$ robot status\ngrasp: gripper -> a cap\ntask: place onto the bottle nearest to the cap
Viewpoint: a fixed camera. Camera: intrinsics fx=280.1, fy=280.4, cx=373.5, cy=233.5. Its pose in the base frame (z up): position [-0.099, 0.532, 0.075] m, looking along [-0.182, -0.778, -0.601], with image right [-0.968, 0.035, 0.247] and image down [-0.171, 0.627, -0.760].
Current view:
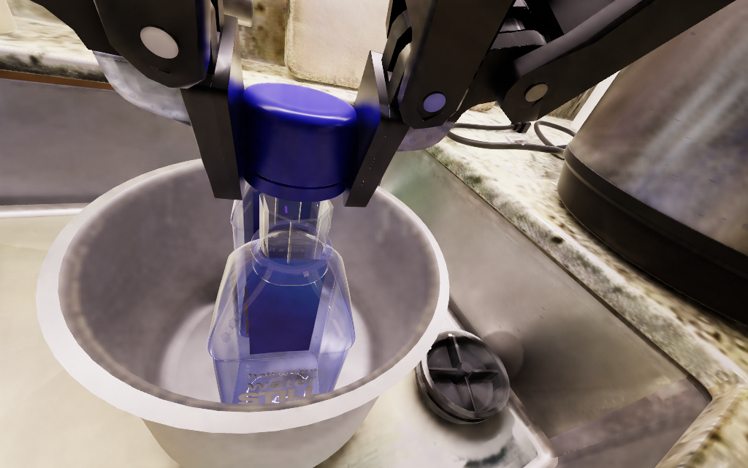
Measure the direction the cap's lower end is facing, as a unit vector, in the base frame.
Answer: [-0.01, 0.01, -1.00]
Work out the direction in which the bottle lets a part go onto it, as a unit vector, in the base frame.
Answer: [0.00, 0.00, -1.00]
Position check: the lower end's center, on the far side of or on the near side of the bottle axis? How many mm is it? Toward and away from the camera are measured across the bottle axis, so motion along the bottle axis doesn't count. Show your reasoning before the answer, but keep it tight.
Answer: Lower end at (297, 173), bottle at (297, 201)
Gap along the axis ≈ 14.7 mm
Pushed straight on, it lands at (294, 211)
Its miss has a component of 11.2 px to the near side
Scale that way ≈ 1.62 px/mm
Offset = 11.2 / 1.62 = 6.9 mm
=> near side, 6.9 mm
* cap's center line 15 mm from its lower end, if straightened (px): (302, 126)
